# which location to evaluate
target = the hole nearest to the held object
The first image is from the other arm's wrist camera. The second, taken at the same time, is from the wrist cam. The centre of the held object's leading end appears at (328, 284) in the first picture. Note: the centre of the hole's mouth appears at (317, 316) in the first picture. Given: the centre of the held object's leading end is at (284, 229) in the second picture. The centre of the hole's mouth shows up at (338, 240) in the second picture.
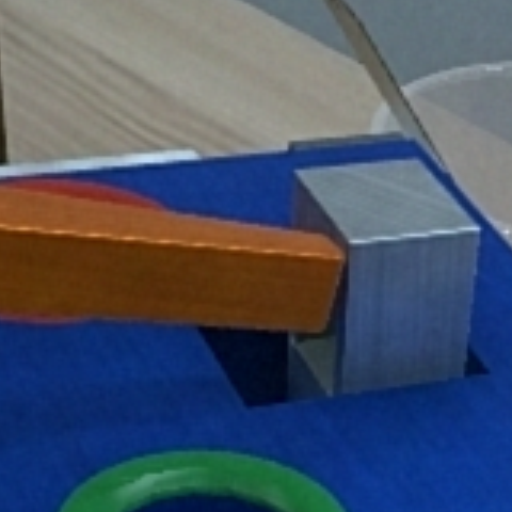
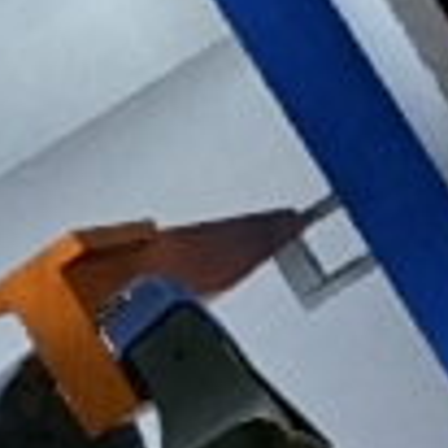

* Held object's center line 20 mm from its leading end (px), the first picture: (140, 269)
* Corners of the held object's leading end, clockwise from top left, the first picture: (326, 234), (350, 257), (329, 335), (306, 310)
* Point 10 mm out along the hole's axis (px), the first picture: (225, 327)
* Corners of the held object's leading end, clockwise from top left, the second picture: (258, 229), (294, 205), (309, 229), (274, 253)
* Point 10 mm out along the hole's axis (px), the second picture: (338, 241)
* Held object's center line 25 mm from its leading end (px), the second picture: (240, 239)
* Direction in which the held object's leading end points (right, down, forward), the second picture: [0.24, -0.02, 0.97]
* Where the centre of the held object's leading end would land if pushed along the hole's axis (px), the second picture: (284, 229)
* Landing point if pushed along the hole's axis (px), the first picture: (344, 282)

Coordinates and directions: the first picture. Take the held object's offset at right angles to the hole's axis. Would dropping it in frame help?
Yes

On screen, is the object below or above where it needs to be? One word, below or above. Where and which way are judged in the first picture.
above

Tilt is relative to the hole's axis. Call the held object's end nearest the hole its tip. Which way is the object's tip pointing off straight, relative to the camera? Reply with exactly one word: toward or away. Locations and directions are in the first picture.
away

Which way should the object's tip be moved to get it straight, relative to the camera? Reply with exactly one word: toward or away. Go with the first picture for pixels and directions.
toward

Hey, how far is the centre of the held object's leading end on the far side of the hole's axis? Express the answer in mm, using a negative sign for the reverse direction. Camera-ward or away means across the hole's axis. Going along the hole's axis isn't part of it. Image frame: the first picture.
-10

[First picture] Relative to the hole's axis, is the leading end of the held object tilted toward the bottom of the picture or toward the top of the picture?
Down

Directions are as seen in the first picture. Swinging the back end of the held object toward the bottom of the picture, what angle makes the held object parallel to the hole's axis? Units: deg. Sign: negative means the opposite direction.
9

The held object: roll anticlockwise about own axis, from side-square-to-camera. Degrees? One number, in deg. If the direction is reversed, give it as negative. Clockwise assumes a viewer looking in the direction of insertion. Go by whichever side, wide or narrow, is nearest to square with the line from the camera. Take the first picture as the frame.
-24

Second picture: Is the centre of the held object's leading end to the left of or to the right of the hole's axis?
Left

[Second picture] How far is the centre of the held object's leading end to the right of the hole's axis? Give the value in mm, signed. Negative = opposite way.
-10
